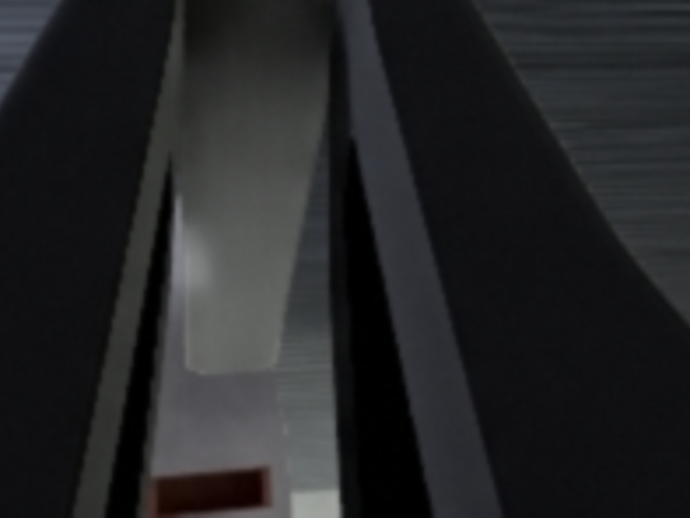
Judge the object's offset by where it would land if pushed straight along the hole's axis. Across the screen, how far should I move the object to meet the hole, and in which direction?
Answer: 0.7 mm to the left
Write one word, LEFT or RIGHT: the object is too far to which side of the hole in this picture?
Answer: RIGHT
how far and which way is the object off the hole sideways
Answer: 0.7 mm right
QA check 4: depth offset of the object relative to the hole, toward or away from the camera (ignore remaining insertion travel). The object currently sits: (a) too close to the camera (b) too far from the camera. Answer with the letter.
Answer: b
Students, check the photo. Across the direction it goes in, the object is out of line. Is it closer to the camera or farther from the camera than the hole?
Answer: Farther
